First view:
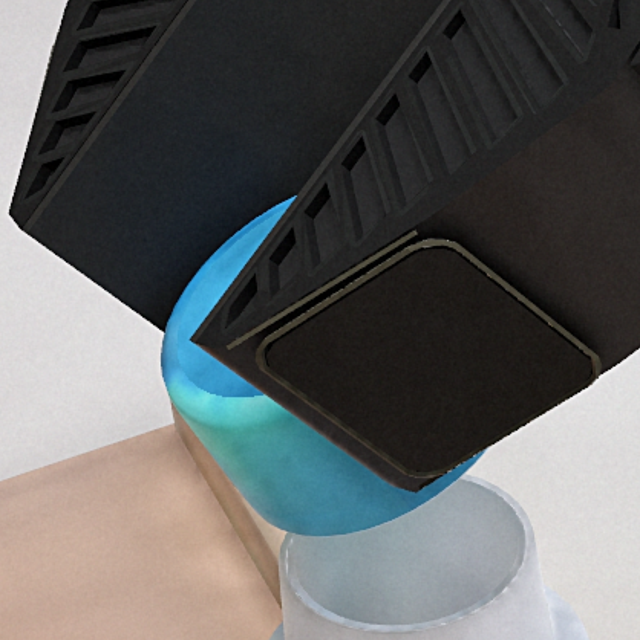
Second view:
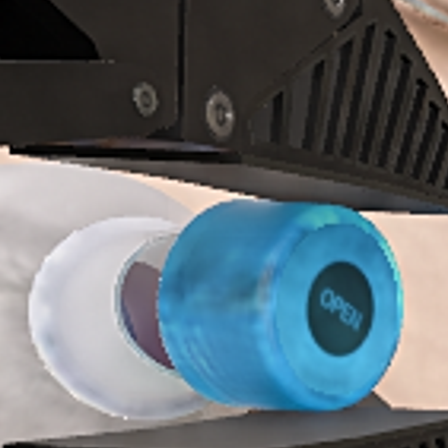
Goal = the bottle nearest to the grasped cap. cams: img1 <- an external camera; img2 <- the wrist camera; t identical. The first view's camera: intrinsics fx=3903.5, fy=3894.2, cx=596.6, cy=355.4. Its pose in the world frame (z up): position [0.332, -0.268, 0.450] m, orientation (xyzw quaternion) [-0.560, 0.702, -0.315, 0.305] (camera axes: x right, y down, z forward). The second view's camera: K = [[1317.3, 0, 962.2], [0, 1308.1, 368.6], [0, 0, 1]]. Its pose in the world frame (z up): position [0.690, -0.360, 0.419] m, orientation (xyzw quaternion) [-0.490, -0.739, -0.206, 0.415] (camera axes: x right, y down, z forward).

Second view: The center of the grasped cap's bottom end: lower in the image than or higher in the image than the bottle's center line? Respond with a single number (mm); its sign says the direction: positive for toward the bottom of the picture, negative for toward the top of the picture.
1.4
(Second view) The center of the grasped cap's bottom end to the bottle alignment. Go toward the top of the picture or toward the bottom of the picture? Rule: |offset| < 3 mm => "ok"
ok
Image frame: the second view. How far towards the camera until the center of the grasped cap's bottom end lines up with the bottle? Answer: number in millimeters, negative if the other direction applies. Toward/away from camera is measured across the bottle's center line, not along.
-1.3
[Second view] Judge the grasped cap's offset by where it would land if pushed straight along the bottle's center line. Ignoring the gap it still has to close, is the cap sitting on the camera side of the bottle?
Yes
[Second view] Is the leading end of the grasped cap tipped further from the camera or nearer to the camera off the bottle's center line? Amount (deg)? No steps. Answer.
Nearer, 18°
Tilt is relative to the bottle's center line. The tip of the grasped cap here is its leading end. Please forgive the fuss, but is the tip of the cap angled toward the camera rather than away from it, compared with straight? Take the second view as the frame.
Yes
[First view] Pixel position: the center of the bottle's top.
(406, 550)
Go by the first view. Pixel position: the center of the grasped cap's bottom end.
(385, 410)
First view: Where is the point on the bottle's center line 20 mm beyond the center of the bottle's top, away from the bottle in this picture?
(383, 388)
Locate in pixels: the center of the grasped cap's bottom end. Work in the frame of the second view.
(243, 303)
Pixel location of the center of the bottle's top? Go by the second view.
(196, 306)
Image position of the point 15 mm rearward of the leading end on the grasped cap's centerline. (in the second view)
(329, 308)
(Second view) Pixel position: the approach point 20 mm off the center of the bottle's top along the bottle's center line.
(262, 288)
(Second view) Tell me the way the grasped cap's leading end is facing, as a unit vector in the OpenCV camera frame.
[-0.97, -0.06, 0.24]
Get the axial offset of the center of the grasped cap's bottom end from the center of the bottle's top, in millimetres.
15.9 mm
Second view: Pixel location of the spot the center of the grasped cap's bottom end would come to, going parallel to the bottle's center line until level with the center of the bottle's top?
(191, 316)
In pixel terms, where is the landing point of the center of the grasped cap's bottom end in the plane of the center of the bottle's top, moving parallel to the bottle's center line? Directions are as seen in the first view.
(403, 537)
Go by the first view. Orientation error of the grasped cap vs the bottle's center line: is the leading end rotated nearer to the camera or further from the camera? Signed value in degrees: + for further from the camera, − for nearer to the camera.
2
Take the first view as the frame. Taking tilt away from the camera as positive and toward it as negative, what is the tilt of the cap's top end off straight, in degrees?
-2°
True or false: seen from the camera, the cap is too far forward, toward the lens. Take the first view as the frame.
False
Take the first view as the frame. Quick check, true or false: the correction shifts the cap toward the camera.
True
